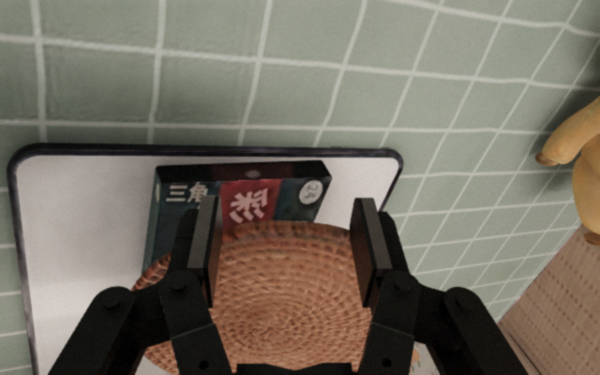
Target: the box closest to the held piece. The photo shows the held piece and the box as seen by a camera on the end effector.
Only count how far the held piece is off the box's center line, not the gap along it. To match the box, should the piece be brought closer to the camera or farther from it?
Farther
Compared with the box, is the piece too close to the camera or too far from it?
Too close
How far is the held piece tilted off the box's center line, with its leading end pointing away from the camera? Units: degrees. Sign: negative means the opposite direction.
3
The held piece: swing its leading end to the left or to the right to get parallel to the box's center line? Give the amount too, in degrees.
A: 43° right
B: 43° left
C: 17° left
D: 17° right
C
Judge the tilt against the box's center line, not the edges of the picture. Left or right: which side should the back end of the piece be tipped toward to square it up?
Right
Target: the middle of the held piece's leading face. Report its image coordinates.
[277, 321]
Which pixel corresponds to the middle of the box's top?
[229, 267]
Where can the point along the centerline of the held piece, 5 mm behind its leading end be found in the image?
[277, 329]
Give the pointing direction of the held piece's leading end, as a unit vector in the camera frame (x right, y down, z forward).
[-0.06, -0.66, 0.75]
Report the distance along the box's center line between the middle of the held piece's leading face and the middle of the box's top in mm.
52 mm
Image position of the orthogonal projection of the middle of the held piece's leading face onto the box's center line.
[252, 340]
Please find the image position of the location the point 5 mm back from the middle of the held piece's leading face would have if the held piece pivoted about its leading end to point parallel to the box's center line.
[280, 329]
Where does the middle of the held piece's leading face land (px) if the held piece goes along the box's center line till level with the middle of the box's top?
[250, 249]
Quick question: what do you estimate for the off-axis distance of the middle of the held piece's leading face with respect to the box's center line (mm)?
18 mm
